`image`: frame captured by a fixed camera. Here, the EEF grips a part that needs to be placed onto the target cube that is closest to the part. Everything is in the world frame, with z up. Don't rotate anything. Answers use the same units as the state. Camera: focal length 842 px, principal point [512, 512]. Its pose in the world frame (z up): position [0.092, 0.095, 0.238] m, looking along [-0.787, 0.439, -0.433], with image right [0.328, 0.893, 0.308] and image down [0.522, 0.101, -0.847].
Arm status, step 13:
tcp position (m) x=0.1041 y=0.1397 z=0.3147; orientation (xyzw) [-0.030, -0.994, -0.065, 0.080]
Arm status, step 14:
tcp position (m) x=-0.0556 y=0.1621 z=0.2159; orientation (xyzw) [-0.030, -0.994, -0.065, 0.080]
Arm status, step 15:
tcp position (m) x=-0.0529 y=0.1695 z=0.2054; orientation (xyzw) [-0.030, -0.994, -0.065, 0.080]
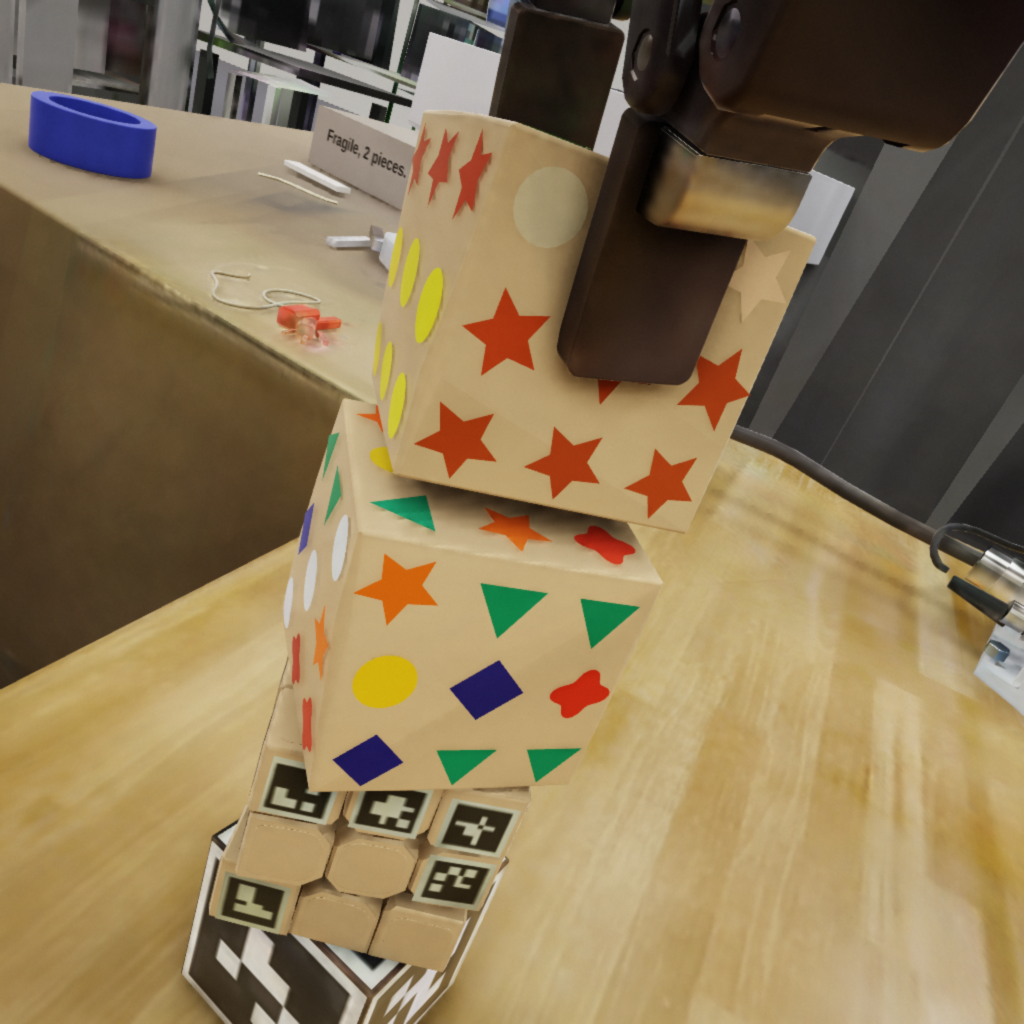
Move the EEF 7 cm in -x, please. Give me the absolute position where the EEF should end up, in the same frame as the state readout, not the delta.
x=-0.1229 y=0.1695 z=0.2054
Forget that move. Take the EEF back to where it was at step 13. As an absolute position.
x=0.1041 y=0.1397 z=0.3147
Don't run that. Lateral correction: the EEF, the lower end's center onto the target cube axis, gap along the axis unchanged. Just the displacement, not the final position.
x=0.0033 y=-0.0041 z=0.0000
